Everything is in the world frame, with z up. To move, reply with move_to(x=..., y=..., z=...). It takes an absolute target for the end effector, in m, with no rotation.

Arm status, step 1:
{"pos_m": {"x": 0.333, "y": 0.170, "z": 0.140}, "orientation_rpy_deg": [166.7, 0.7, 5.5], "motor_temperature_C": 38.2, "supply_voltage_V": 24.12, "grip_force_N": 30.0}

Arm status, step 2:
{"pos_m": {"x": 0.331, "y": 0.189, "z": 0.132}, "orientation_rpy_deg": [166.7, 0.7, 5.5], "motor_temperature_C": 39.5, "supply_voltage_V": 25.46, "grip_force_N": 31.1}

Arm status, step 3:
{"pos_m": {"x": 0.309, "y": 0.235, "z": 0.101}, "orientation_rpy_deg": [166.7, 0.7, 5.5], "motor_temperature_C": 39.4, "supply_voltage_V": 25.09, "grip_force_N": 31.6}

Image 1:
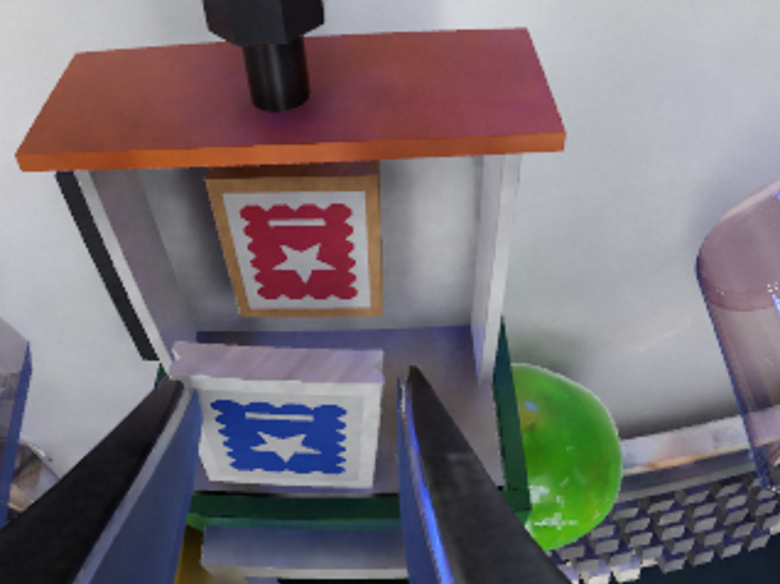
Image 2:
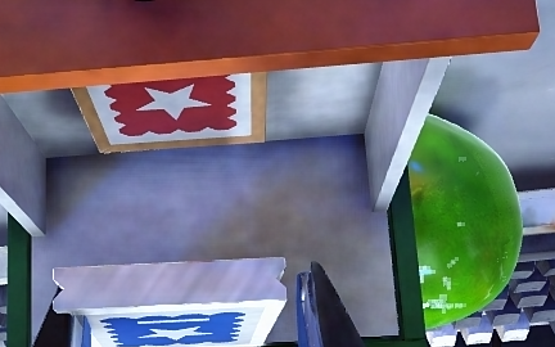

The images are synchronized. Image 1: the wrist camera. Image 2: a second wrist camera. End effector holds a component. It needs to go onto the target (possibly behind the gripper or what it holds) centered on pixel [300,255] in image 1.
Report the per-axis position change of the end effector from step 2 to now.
{"x": -0.022, "y": 0.046, "z": -0.031}
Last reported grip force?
31.6 N
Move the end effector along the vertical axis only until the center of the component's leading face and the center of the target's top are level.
move_to(x=0.309, y=0.235, z=0.069)
